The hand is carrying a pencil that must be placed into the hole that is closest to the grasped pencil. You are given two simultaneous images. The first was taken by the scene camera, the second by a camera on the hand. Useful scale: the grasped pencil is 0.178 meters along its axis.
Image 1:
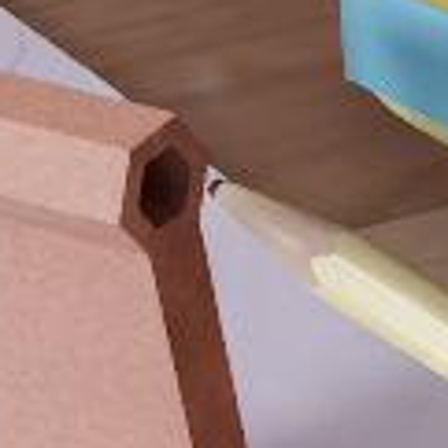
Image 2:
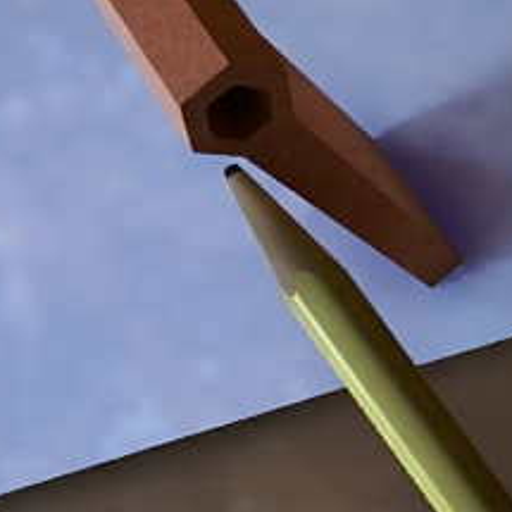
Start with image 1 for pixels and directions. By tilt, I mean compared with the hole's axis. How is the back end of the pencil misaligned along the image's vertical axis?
Tilted down
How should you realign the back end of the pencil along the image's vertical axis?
Tilt it up
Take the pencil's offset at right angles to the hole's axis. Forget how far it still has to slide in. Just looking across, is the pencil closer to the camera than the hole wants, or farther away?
closer
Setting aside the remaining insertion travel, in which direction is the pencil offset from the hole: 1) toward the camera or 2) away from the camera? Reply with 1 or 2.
1
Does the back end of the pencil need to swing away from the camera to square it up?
No
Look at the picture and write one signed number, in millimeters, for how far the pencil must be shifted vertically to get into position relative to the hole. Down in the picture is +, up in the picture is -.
+1.5 mm
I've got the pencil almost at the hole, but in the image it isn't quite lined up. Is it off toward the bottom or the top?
top
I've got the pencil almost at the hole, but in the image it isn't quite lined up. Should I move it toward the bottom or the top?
bottom
